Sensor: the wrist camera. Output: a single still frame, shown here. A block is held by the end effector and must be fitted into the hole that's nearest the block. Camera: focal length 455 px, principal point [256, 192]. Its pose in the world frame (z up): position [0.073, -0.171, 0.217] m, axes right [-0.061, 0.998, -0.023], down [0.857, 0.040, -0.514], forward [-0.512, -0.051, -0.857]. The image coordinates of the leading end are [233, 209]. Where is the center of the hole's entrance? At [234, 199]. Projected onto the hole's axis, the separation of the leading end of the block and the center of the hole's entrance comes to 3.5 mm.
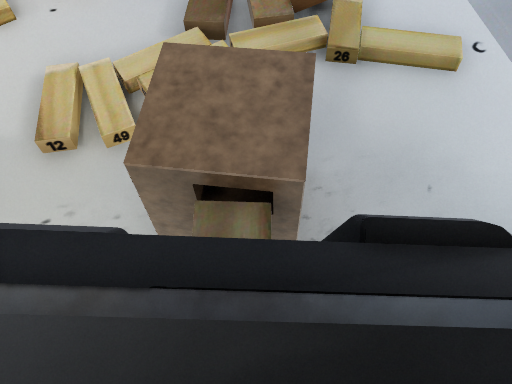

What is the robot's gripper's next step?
Swing the block's rear end 7.0° left and 3.0° to the near side, pivoting on its leading end. Turn it 4.3° counterclockwise, as seen from its rear end. Then push it straight in.
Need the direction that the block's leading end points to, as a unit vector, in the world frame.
[-1.00, -0.05, 0.07]
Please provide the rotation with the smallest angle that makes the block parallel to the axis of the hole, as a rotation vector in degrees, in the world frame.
[0, -4, -6]
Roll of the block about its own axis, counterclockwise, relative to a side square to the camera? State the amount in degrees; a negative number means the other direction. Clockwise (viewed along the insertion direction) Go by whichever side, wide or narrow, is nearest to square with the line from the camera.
0.6
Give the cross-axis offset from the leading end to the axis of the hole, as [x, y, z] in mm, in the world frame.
[0.0, -0.3, -0.1]
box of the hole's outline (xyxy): [192, 183, 273, 214]
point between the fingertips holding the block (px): [228, 313]
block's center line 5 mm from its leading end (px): [232, 225]
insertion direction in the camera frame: [0.13, -0.85, 0.51]
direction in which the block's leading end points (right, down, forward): [0.01, -0.89, 0.45]
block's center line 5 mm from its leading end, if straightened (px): [230, 224]
